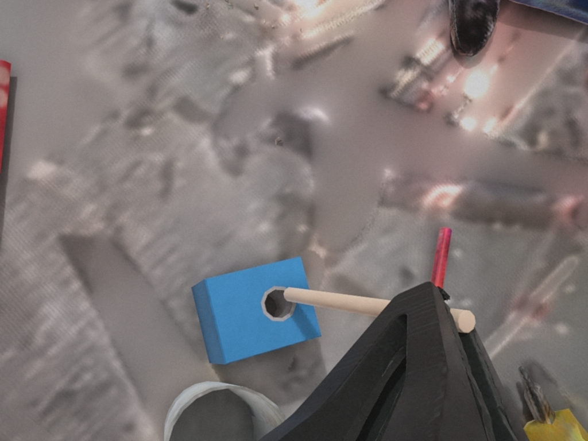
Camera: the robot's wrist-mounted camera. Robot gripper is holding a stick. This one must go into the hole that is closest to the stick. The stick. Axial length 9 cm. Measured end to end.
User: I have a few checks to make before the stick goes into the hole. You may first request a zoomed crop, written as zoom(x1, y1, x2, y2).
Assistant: zoom(250, 240, 350, 340)
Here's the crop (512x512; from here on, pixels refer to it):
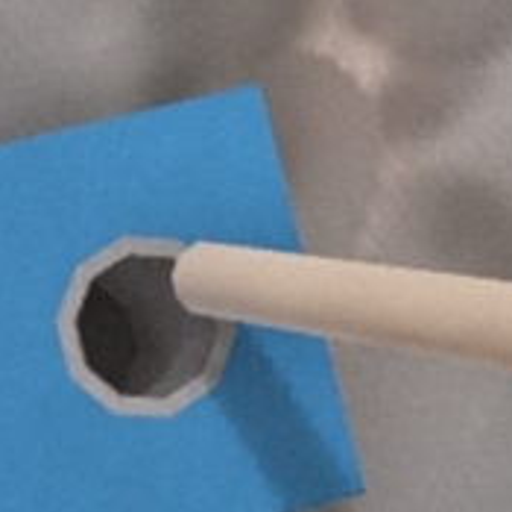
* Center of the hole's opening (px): (147, 326)
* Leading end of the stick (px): (202, 277)
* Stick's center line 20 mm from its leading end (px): (336, 298)
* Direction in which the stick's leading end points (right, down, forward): [-0.42, 0.05, 0.91]
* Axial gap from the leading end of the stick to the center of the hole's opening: 5.4 mm
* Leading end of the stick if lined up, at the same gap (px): (170, 320)
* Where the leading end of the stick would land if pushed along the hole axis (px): (178, 285)
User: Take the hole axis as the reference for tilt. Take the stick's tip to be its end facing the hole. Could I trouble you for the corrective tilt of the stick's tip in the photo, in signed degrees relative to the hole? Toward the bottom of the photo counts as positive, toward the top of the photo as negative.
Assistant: +10°
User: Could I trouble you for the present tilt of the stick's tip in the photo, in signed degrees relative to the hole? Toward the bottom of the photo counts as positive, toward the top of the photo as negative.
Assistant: -10°
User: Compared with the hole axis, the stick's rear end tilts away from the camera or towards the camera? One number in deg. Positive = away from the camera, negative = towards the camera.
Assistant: 4
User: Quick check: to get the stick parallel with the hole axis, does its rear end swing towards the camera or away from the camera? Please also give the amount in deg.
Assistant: 4° towards
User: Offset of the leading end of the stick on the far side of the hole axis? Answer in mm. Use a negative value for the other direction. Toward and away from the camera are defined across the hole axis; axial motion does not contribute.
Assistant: 2.9
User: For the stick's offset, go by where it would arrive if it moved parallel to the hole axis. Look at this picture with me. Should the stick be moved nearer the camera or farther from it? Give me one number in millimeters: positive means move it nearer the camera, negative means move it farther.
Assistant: +2.9 mm
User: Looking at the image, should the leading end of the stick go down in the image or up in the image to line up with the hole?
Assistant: Down
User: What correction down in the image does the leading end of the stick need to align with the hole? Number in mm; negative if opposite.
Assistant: 2.1
